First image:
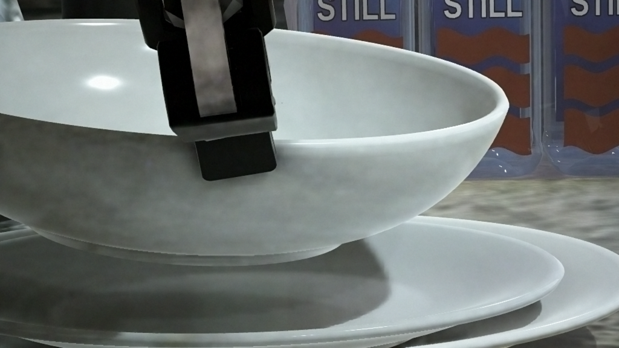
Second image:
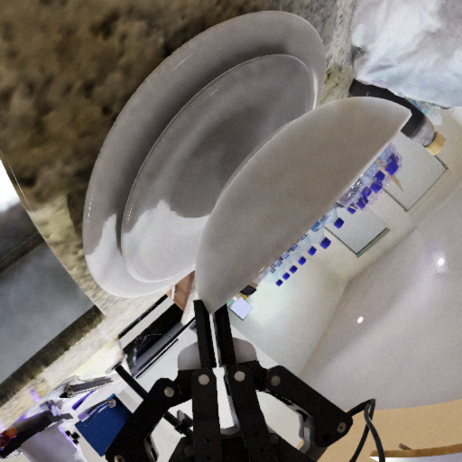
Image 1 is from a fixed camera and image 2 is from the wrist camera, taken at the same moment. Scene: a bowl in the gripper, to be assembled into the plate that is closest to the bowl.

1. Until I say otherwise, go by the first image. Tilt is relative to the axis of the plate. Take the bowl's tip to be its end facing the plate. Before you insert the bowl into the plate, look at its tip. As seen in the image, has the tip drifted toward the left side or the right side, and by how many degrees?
The left side, 5 degrees
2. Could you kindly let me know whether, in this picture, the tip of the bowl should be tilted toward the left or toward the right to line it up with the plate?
The tip should be tilted toward the right.
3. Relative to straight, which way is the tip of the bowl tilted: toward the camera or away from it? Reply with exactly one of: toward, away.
away
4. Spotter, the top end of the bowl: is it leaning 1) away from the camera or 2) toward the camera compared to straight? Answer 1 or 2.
2
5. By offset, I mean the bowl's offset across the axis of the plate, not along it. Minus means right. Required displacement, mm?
-16.5 mm
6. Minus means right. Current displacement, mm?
16.5 mm
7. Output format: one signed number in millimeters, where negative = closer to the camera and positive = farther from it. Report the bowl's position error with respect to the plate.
15.3
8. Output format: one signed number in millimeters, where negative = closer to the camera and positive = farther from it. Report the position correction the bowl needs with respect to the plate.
-15.3
